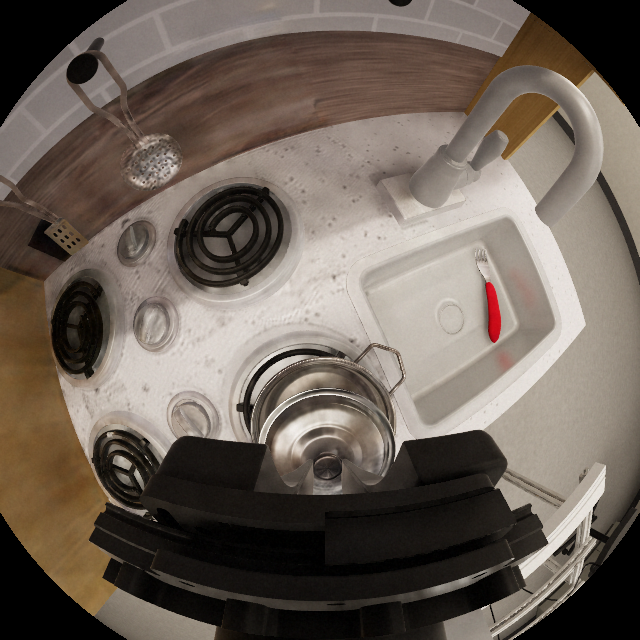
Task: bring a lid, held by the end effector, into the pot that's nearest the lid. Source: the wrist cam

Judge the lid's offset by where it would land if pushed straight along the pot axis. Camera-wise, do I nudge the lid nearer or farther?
nearer
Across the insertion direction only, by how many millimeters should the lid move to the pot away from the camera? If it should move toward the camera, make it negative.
-15 mm
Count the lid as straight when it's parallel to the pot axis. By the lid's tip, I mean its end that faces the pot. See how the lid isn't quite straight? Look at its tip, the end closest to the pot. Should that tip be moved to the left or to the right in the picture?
Left
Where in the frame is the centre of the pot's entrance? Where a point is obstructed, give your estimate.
[324, 430]
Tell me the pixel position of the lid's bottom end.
[327, 454]
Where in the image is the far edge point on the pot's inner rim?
[338, 489]
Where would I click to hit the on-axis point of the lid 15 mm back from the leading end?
[327, 463]
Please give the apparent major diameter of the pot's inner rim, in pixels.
141
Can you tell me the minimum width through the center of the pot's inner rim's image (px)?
129
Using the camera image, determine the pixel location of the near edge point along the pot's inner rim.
[309, 361]
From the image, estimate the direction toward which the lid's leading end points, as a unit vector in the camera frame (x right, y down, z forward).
[0.02, 0.12, 0.99]
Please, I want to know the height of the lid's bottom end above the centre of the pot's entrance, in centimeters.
0.6
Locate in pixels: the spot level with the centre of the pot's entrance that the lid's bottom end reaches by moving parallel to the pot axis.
[326, 451]
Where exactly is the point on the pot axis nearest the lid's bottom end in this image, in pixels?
[325, 433]
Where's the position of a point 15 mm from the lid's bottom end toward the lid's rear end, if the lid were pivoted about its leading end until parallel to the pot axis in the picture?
[329, 463]
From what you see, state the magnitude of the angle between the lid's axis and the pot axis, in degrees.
4
